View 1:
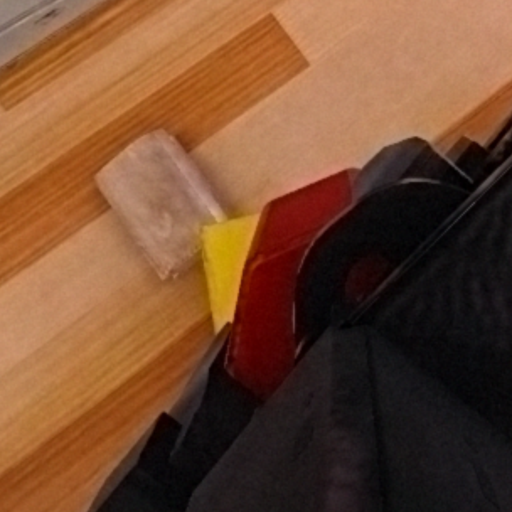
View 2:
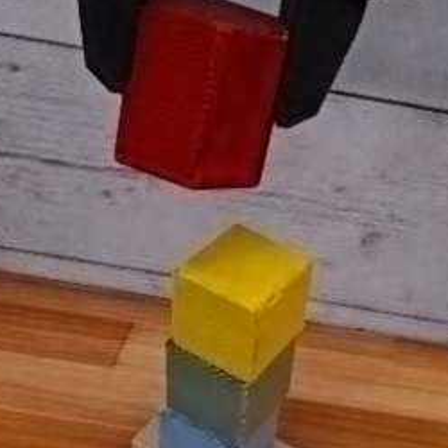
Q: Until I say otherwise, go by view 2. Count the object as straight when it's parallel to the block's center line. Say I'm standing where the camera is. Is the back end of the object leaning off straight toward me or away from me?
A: Away

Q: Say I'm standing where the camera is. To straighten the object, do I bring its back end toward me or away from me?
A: Toward

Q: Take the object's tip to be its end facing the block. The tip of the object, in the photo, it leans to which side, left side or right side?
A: left

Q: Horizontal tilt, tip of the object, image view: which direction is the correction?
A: Right

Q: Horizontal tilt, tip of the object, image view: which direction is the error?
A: Left

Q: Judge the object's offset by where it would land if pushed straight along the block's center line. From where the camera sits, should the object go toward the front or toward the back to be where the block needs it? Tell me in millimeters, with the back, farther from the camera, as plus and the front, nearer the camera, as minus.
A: -12.7 mm

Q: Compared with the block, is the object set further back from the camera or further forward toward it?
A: Further back

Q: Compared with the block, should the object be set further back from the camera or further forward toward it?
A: Further forward

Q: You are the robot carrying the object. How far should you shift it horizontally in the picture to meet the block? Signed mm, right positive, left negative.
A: +17.2 mm

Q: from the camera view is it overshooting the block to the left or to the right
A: to the left

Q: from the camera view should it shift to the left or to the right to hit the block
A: to the right
